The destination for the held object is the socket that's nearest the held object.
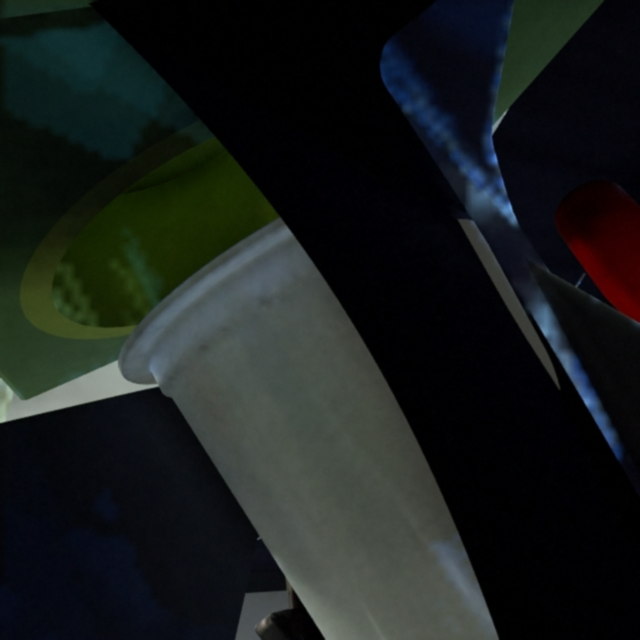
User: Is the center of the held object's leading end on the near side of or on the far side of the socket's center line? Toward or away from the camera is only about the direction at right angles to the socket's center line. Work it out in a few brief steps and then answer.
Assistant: Leading end at (307, 283), socket at (235, 235)
Gap along the axis ≈ 13.2 mm
Pushed straight in, it lands at (259, 201)
Its miss has a component of 17.8 px to the near side
Scale that way ≈ 2.78 px/mm
Offset = 17.8 / 2.78 = 6.4 mm
So: Near side
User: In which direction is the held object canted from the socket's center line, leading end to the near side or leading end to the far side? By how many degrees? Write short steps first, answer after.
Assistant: If it were straight, the held object would be seen about 77° from end-on
It's seen about 76° from end-on
Its tail end leans 77 - 76 = 1° to the near side, so its leading end points to the far side
So: 1° to the far side
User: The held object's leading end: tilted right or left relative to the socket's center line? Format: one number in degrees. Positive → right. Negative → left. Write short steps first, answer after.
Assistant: Leading end at (307, 283)
30 mm back along its center line: (428, 490)
If it were straight, that would be at (430, 489)
The difference has a component of 2.0 px left
At about 8.19 px/mm, that's 2.0 / 8.19 = 0.2 mm
Its tail end leans asin(0.2 / 30) = 0° that way
So: 0
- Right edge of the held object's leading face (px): (474, 187)
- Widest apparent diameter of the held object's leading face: 412 px
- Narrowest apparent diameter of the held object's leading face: 104 px
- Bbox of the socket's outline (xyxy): [52, 106, 387, 327]
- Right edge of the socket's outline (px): (386, 148)
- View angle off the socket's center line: 68°
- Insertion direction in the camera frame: [-0.50, -0.85, 0.16]
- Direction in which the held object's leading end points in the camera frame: [-0.49, -0.85, 0.16]
